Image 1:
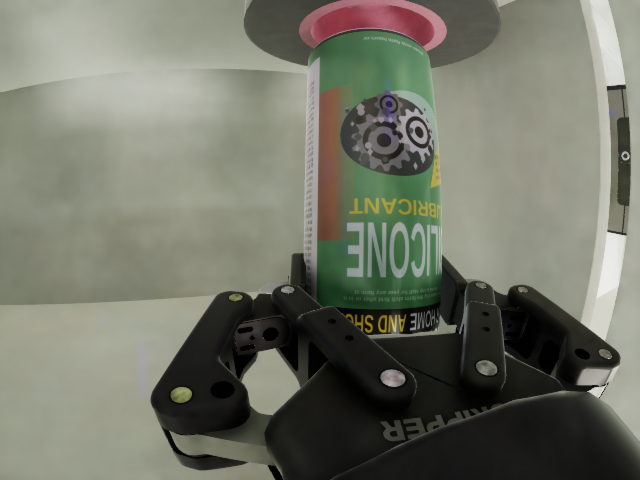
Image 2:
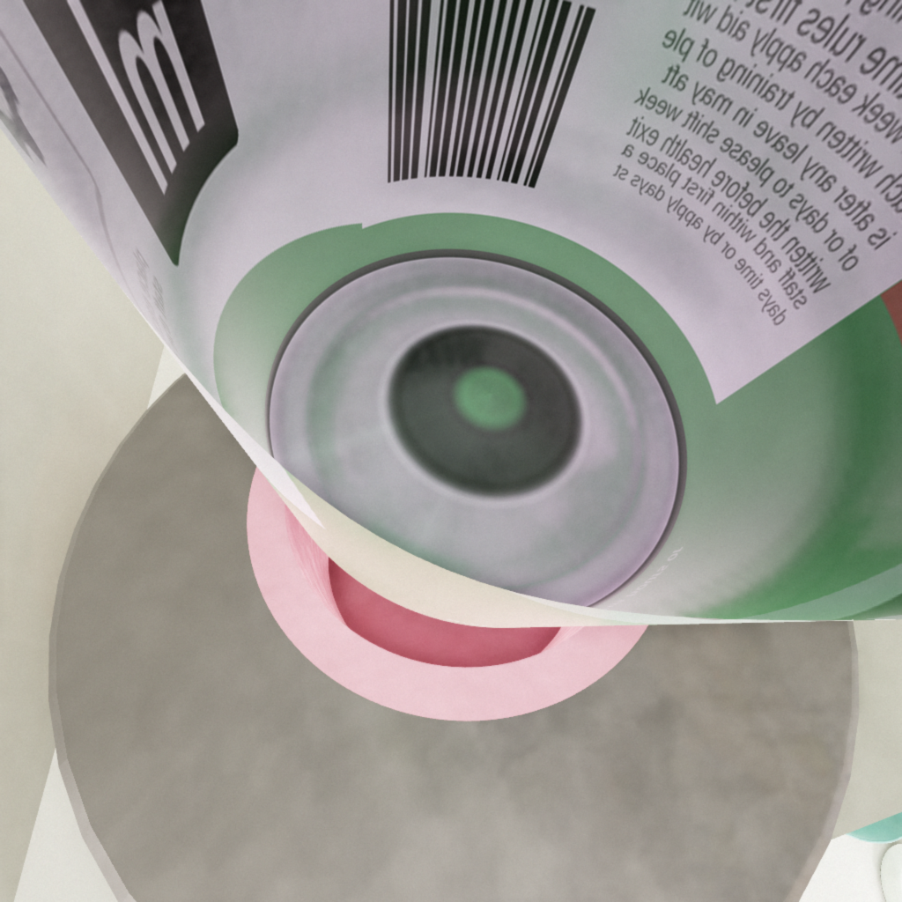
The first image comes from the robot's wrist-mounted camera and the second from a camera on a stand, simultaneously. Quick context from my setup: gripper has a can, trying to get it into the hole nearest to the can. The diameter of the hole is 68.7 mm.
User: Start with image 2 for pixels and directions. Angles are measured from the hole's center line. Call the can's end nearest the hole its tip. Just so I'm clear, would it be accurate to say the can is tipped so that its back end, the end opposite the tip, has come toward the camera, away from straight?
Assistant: Yes

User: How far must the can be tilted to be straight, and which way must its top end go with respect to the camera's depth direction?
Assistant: 8.7 degrees, top end away from the camera

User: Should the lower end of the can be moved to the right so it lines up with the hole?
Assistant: No

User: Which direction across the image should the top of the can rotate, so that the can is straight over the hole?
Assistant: Left

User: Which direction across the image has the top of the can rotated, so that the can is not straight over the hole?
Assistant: Right

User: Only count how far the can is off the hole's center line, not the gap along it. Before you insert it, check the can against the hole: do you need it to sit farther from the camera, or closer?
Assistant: Closer

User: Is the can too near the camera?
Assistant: No

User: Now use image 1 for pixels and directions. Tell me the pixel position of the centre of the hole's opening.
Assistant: (373, 34)

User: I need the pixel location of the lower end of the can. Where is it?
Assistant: (368, 61)

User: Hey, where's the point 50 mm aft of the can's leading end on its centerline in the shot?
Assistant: (372, 145)

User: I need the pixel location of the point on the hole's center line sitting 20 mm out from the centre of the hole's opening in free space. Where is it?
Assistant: (374, 65)

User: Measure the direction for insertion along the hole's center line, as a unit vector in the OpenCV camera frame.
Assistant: [0.00, -0.98, -0.18]

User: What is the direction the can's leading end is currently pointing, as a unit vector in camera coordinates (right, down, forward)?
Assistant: [0.01, -1.00, 0.03]

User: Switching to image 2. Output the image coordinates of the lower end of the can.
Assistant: (484, 410)

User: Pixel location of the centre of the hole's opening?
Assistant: (462, 472)

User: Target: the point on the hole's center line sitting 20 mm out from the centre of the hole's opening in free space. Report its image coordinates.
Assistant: (470, 407)

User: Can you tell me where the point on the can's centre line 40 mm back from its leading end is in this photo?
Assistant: (612, 134)

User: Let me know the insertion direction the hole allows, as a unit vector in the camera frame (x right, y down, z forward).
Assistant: [-0.04, 0.57, 0.82]

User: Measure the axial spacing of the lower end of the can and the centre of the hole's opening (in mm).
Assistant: 17.8 mm

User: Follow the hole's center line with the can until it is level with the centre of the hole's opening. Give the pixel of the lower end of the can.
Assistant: (475, 467)

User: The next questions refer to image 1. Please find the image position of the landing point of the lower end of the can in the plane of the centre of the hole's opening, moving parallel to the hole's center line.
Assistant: (367, 33)

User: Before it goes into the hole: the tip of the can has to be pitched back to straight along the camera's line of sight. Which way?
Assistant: Toward the lens

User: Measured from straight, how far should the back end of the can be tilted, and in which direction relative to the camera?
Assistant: 12.1°, away from the camera

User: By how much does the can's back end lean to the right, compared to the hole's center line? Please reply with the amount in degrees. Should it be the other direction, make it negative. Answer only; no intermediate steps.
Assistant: 1.3

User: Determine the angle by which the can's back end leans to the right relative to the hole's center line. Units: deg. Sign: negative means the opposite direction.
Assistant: 1.3
